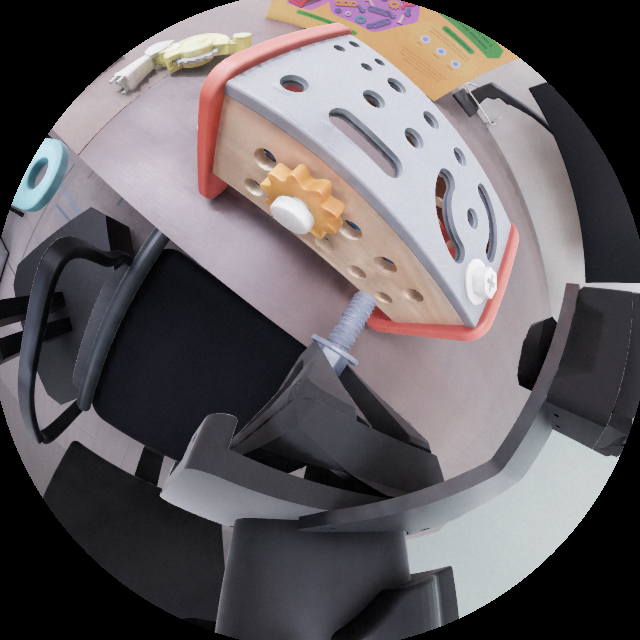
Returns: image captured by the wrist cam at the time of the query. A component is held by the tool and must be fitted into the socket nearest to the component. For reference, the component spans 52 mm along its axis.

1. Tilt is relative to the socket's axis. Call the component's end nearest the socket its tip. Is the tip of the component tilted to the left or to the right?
The tip is tilted to the right.

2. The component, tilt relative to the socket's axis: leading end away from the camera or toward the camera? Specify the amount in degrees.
Toward, 4°

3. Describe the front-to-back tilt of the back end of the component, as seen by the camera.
Leaning away from the camera

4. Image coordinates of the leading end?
(367, 297)

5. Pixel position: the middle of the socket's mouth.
(385, 265)

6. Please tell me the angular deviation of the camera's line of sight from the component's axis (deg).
70°

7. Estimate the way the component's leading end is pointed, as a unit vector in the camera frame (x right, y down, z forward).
[0.54, -0.83, 0.16]

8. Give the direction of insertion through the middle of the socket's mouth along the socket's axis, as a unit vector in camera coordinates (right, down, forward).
[0.50, -0.84, 0.23]

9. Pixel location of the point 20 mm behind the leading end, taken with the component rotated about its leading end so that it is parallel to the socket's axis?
(353, 323)

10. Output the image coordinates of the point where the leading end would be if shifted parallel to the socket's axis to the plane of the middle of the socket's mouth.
(384, 265)
